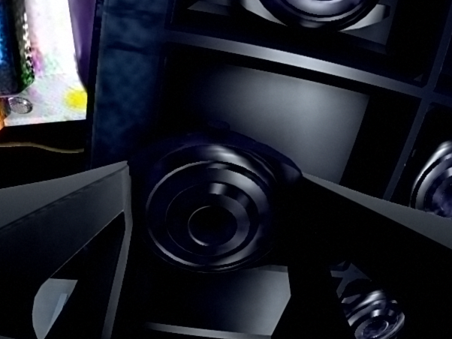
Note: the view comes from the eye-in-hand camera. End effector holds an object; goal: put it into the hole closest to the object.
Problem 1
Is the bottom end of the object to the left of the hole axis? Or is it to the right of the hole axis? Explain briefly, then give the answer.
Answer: Leading end at (211, 197), hole at (274, 177)
Gap along the axis ≈ 4.1 mm
Pushed straight in, it lands at (211, 189)
Its miss has a component of 64.1 px left
Scale that way ≈ 3.73 px/mm
Offset = 64.1 / 3.73 = 17.2 mm
Answer: Left
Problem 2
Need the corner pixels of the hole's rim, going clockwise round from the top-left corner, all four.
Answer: (162, 42), (420, 99), (345, 270), (136, 244)
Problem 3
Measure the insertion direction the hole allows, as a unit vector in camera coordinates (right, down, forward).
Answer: [0.03, -0.47, 0.88]
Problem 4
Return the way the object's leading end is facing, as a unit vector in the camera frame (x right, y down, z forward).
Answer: [0.04, -0.47, 0.88]
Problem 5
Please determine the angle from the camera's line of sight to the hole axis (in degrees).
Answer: 31°
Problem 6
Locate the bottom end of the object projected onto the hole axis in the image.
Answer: (276, 185)
